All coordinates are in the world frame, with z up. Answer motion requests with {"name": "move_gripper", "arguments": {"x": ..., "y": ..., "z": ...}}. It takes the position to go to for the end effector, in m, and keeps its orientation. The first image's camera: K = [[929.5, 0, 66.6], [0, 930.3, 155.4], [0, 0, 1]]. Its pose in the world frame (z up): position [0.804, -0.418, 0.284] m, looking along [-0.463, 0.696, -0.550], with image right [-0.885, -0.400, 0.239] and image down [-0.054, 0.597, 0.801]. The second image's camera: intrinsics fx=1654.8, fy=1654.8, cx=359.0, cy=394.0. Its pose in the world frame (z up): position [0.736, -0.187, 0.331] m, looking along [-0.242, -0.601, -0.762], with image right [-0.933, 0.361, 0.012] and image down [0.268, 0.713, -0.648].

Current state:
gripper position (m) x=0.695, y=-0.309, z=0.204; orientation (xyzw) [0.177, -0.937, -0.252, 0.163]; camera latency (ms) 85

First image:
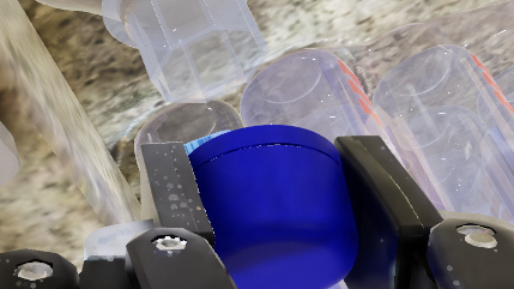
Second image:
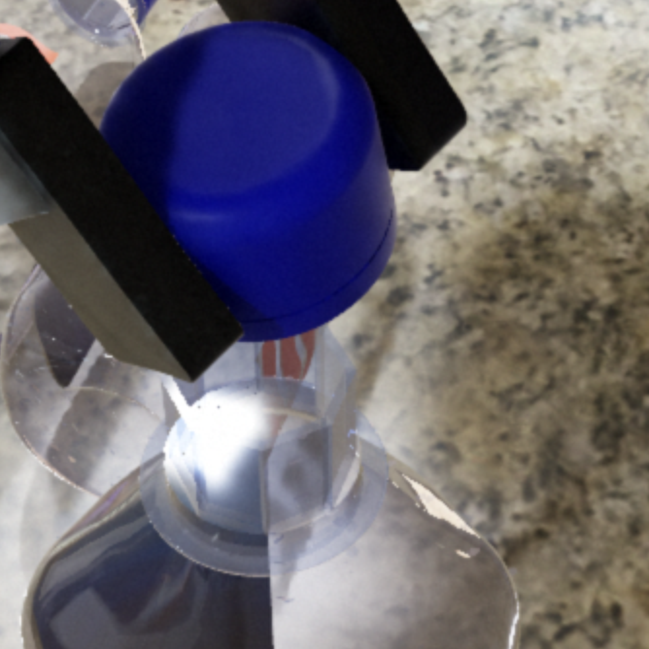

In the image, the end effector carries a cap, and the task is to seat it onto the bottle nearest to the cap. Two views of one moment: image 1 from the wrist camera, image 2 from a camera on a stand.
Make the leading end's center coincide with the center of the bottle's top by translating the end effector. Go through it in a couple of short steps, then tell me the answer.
Now at x=0.695, y=-0.309, z=0.204
Move by x=0.001, y=-0.001, z=-0.024
x: 0.695 + 0.001 = 0.696
y: -0.309 - 0.001 = -0.310
z: 0.204 - 0.024 = 0.180
Answer: {"name": "move_gripper", "arguments": {"x": 0.696, "y": -0.310, "z": 0.180}}
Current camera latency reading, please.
85 ms
